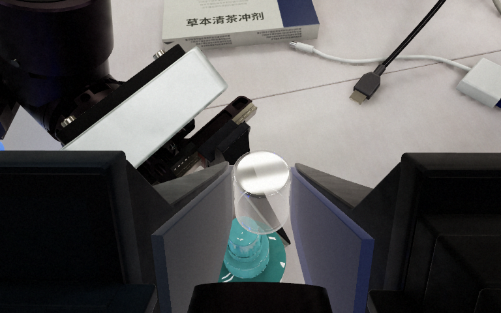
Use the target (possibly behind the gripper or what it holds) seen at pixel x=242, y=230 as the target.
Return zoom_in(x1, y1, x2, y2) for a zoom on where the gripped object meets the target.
zoom_in(180, 140, 330, 290)
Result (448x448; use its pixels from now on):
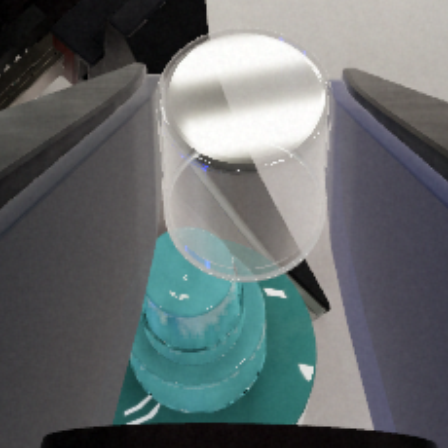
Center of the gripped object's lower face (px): [244, 206]
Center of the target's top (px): [187, 269]
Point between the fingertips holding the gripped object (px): [245, 113]
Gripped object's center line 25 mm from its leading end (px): [244, 94]
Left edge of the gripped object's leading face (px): [164, 214]
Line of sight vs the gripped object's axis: 28.3°
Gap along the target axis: 28.8 mm
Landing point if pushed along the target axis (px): [245, 277]
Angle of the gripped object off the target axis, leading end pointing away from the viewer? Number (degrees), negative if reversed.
-6.5
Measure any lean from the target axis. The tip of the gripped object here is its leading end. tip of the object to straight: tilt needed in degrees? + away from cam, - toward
+6.5°
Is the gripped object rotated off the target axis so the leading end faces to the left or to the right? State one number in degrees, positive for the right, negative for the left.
-0.9
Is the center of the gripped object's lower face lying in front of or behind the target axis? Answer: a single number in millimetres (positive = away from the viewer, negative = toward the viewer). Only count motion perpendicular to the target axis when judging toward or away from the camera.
-2.0
